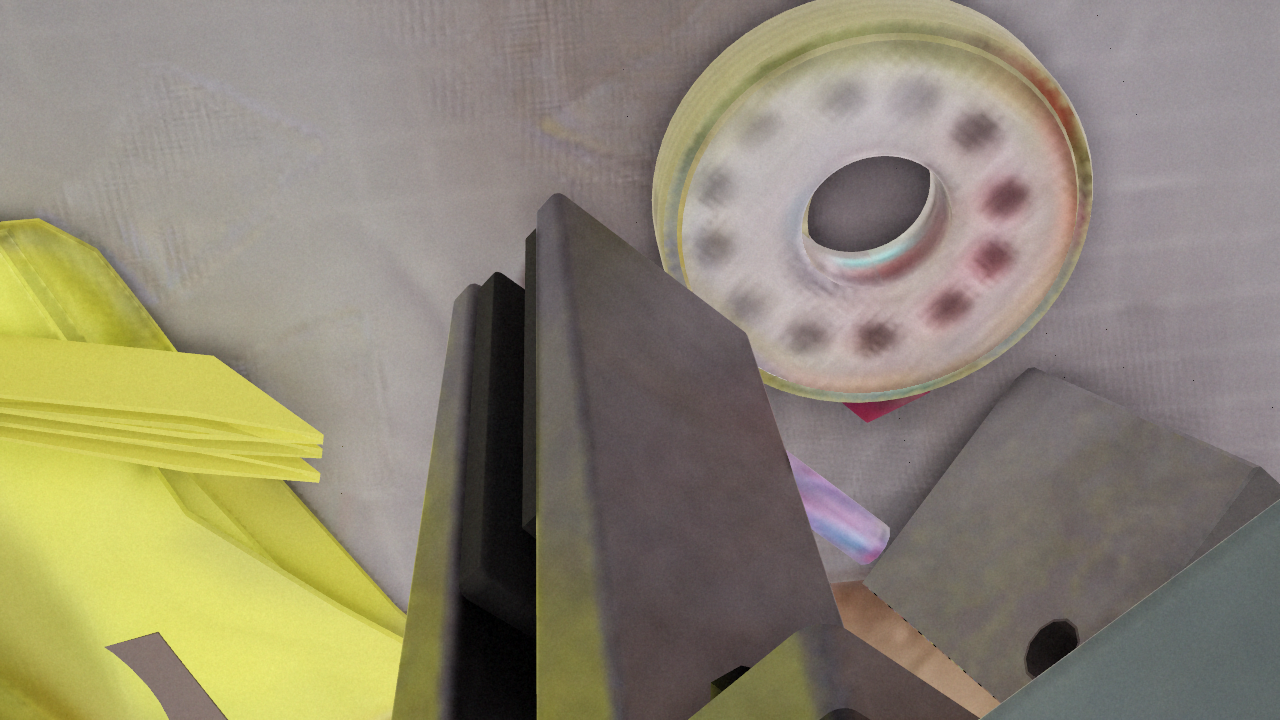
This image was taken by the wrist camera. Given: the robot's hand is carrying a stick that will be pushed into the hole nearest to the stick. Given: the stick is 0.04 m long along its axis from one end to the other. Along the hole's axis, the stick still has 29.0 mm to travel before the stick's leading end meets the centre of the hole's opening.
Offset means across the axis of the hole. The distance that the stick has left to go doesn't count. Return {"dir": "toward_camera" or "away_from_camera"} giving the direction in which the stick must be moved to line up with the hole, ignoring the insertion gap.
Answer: {"dir": "toward_camera"}

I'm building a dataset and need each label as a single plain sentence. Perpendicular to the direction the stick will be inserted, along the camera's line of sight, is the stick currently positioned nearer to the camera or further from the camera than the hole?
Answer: It is positioned further from the camera.

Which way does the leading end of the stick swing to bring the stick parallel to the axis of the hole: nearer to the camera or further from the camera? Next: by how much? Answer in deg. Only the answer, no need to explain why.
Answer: Further, 1 deg

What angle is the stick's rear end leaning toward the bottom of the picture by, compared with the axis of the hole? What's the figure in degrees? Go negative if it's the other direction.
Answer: 0

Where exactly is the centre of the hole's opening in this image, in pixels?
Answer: (1051, 650)

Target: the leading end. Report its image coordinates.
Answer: (873, 544)

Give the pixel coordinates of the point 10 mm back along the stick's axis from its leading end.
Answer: (817, 503)

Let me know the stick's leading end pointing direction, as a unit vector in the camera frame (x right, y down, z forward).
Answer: [0.75, 0.55, 0.37]

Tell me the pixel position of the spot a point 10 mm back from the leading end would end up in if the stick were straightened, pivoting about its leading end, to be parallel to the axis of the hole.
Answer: (818, 504)

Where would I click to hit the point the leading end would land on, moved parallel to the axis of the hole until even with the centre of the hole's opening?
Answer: (1021, 652)
